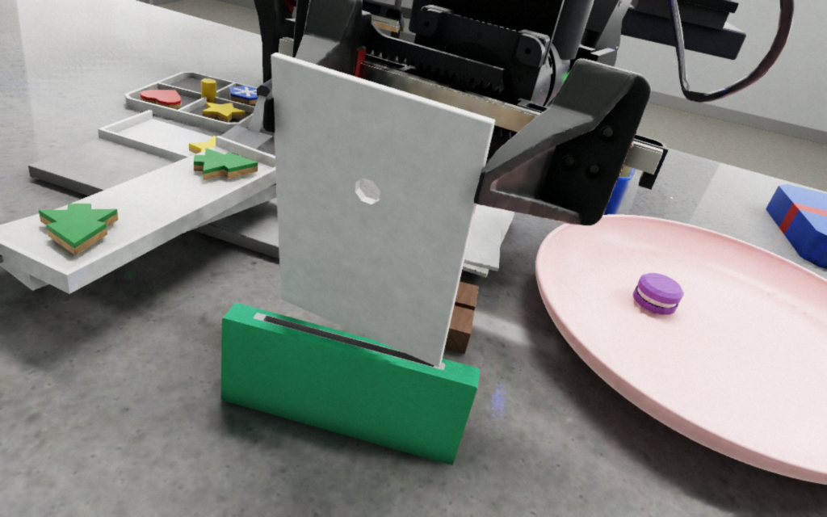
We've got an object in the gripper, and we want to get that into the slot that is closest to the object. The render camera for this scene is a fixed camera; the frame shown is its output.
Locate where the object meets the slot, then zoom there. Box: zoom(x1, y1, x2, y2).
zoom(170, 0, 590, 420)
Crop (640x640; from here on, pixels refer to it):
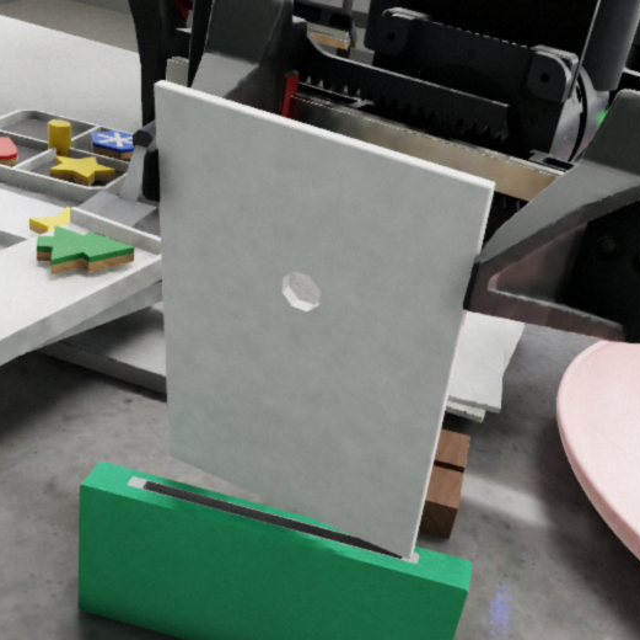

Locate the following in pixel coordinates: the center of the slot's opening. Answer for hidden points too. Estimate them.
[272, 519]

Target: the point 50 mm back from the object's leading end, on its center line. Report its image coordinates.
[298, 354]

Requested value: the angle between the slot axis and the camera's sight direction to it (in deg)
50°

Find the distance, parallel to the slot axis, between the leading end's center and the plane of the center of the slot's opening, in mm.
7.0 mm

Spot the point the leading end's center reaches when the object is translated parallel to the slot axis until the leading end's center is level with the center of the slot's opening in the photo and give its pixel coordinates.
[283, 523]

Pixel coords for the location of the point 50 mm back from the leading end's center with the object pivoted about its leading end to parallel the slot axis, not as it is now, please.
[314, 338]

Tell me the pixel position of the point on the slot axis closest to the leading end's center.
[275, 499]

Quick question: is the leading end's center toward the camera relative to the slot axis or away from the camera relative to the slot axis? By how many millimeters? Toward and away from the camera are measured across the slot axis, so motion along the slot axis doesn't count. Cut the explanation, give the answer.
Toward, 1.0 mm

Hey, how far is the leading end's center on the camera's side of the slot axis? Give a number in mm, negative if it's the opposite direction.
1.0

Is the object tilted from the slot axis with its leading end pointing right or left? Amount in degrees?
Right, 3°

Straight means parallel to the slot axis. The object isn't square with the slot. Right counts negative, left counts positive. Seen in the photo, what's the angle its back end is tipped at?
3°

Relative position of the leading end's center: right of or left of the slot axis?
Right

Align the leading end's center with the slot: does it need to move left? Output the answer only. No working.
Yes

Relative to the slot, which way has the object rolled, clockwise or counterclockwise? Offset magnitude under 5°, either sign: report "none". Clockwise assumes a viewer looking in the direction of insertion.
Clockwise

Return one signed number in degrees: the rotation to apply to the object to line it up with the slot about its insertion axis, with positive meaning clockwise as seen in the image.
-12

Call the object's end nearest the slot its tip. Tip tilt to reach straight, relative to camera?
8° toward the camera.
